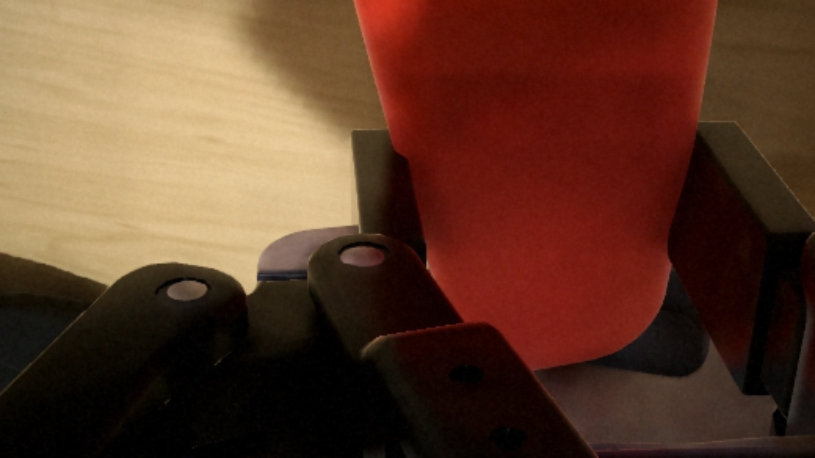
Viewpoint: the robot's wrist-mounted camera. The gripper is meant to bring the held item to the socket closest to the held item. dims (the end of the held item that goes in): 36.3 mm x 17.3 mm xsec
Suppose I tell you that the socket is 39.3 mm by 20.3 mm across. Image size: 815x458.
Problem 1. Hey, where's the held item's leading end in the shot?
[554, 333]
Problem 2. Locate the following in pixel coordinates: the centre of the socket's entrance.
[598, 312]
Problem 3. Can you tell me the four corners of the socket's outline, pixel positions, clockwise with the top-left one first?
[499, 246], [717, 276], [704, 382], [479, 347]
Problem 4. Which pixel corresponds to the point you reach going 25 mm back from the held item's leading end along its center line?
[549, 255]
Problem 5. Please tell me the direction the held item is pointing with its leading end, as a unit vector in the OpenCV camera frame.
[0.16, 0.53, 0.83]
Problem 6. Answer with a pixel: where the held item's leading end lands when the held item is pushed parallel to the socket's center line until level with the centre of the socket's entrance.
[553, 336]
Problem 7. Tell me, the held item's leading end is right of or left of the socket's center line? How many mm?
7.5 mm left
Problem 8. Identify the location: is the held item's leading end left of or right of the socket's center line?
left
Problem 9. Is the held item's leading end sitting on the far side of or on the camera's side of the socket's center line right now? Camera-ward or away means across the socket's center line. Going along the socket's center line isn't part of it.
camera's side
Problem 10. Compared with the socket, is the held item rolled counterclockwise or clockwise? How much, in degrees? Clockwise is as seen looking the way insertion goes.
21 deg counterclockwise
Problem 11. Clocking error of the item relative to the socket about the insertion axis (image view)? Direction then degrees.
CCW 21 deg
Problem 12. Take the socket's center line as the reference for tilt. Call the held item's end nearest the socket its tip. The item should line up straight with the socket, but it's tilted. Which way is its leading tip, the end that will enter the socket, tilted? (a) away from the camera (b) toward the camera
b
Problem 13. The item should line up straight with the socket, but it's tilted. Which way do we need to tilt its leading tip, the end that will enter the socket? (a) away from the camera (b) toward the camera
a
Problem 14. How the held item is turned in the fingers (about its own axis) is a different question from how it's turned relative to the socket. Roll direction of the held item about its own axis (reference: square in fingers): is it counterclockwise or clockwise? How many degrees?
5 deg counterclockwise
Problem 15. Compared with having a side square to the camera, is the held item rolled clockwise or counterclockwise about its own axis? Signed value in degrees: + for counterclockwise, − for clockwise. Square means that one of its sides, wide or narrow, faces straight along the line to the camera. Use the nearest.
+9
